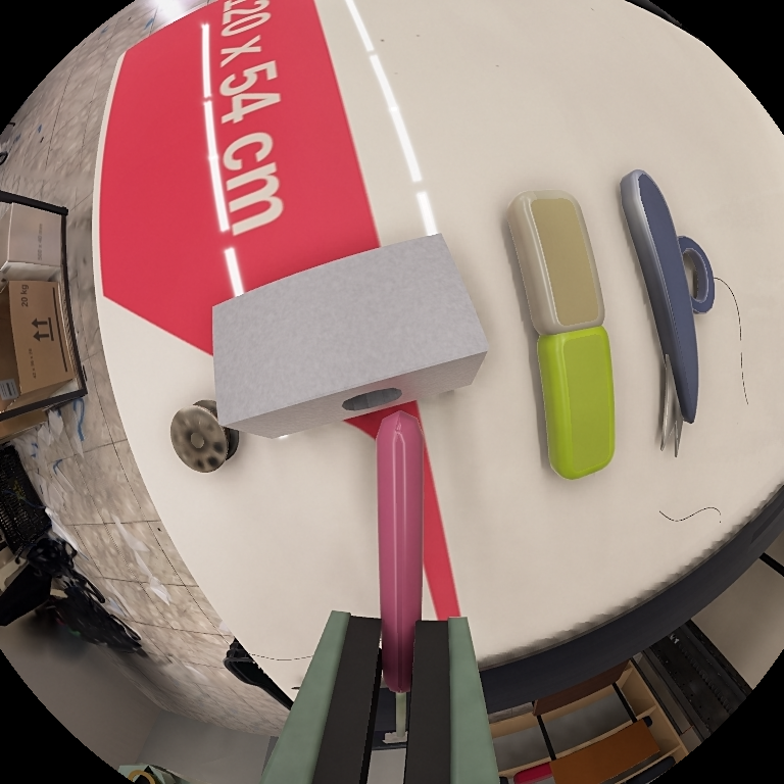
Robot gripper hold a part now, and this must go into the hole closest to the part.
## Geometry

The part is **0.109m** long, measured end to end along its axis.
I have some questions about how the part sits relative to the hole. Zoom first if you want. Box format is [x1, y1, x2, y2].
[250, 280, 530, 560]
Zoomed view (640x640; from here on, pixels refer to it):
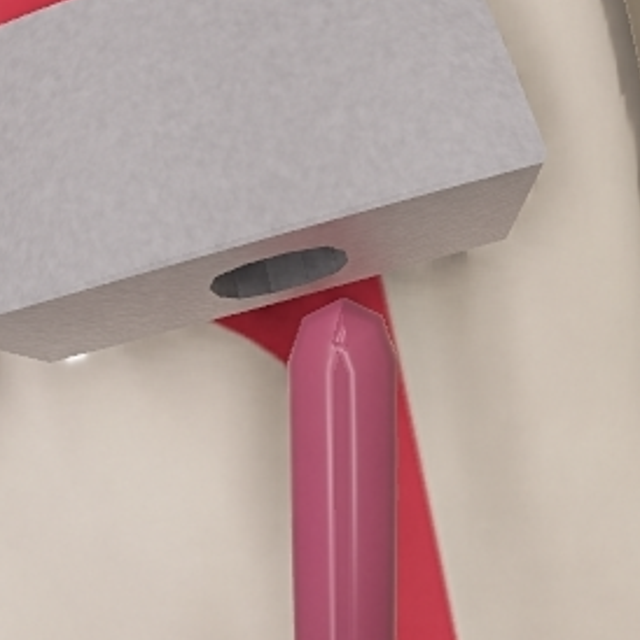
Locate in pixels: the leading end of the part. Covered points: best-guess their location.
(342, 298)
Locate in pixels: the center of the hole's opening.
(279, 274)
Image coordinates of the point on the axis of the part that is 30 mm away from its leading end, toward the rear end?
(345, 603)
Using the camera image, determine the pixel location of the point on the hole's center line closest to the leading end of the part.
(294, 334)
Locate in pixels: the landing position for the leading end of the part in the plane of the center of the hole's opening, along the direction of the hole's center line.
(324, 229)
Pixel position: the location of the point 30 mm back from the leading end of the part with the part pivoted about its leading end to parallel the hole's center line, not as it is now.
(427, 614)
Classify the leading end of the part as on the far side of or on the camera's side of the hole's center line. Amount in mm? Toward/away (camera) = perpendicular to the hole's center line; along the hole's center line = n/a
camera's side, 12.2 mm
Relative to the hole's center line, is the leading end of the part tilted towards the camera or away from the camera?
towards
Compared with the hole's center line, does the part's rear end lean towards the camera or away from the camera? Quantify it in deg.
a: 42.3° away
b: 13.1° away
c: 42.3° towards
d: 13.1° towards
b
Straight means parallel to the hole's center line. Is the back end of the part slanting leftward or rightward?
It slants leftward.
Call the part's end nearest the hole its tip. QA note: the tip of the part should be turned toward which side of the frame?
Left
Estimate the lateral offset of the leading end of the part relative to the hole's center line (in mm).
13.4 mm
